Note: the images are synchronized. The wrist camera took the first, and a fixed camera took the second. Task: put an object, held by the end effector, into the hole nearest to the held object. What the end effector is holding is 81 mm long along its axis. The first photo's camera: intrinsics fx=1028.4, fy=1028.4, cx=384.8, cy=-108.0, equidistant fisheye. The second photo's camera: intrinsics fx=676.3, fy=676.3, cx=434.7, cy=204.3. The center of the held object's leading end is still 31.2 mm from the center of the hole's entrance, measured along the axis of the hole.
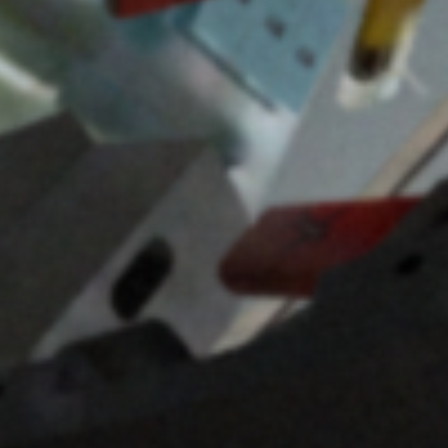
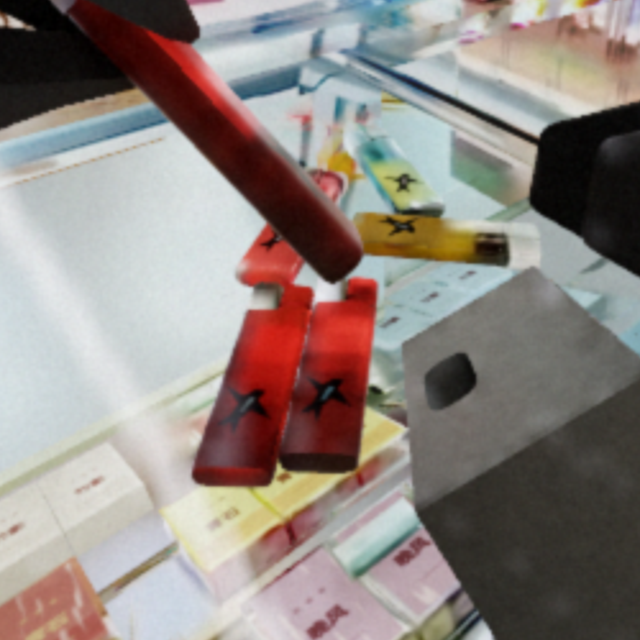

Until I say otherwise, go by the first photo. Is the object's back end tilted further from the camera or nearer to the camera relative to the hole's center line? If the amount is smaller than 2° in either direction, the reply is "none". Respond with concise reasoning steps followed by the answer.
If it were straight, the object would be seen about 53° from end-on
It's seen about 39° from end-on
Its back end leans 53 - 39 = 14° nearer to the camera, so its leading end points further from the camera
So: nearer
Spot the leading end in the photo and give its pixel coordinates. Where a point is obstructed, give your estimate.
(252, 249)
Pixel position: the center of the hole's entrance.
(142, 278)
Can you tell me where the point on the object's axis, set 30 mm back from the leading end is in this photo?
(353, 248)
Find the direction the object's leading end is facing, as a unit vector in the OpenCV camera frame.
[-0.73, 0.25, 0.64]
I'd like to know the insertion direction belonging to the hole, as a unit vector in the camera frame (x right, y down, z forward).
[-0.87, 0.18, 0.46]
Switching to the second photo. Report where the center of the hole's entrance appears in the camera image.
(448, 379)
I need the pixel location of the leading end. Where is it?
(346, 258)
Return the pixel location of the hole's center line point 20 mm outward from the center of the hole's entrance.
(398, 296)
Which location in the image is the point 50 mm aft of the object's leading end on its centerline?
(165, 64)
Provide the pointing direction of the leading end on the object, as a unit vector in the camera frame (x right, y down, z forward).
[0.62, 0.73, 0.29]
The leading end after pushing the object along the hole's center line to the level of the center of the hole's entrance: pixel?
(424, 384)
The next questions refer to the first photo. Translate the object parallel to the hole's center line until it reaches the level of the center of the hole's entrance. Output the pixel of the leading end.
(142, 246)
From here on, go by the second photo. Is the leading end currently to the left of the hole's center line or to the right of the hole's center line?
left
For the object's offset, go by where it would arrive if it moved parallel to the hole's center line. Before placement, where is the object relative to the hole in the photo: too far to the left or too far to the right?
It's too far to the left.
